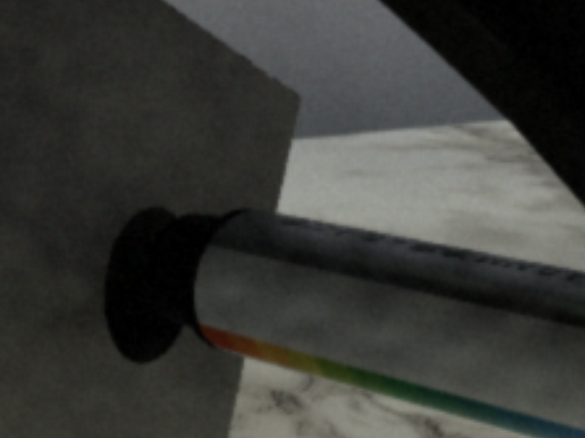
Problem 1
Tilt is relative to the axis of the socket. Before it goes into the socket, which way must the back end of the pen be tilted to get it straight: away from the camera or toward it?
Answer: The back end must be tilted 15° away from the camera.
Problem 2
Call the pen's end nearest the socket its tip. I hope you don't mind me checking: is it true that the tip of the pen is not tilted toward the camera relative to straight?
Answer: Yes
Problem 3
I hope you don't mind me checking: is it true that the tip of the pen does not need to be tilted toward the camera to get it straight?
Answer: No
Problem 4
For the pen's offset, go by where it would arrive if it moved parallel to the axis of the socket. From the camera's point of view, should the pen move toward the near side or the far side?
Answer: Toward the far side.
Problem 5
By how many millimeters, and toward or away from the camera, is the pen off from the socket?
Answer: 0.7 mm toward the camera.
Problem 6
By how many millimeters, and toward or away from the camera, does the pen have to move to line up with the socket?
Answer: 0.7 mm away from the camera.
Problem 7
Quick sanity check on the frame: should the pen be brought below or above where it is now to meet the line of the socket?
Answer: Below
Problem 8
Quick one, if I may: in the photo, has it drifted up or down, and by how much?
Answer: Up, 1.8 mm
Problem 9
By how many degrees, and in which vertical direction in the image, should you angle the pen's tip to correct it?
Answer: 6° down
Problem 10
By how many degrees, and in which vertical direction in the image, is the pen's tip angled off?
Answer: 6° up
